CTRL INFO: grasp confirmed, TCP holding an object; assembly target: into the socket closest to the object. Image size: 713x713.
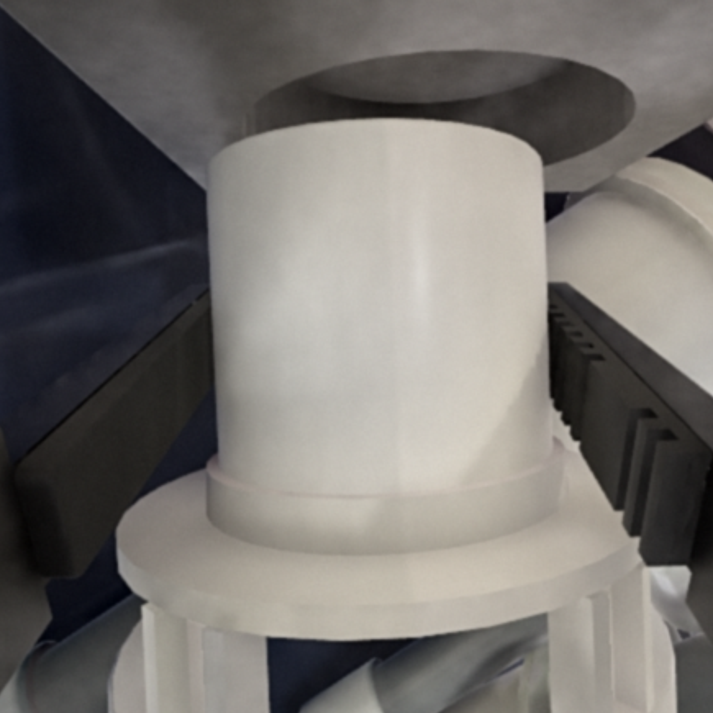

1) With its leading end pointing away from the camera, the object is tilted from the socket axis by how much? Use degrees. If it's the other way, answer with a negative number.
0
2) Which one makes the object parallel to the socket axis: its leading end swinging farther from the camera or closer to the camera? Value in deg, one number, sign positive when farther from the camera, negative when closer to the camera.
0
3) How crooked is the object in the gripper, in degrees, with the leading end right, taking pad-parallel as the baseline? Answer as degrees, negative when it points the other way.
-2
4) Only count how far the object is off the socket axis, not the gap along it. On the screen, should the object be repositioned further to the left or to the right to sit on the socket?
It should be repositioned further to the right.
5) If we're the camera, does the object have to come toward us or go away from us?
toward us
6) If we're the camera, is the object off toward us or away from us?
away from us
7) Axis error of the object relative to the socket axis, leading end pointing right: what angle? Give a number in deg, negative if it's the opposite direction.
0
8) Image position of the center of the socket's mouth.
(435, 138)
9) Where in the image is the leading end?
(376, 175)
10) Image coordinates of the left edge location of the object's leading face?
(214, 182)
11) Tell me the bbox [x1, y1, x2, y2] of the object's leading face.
[204, 116, 540, 208]
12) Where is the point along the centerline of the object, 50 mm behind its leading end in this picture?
(389, 484)
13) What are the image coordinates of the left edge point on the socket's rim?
(249, 146)
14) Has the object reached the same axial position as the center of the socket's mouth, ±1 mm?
No
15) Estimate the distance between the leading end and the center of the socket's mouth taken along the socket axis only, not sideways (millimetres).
4.5 mm
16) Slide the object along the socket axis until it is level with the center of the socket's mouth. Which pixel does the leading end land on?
(375, 147)
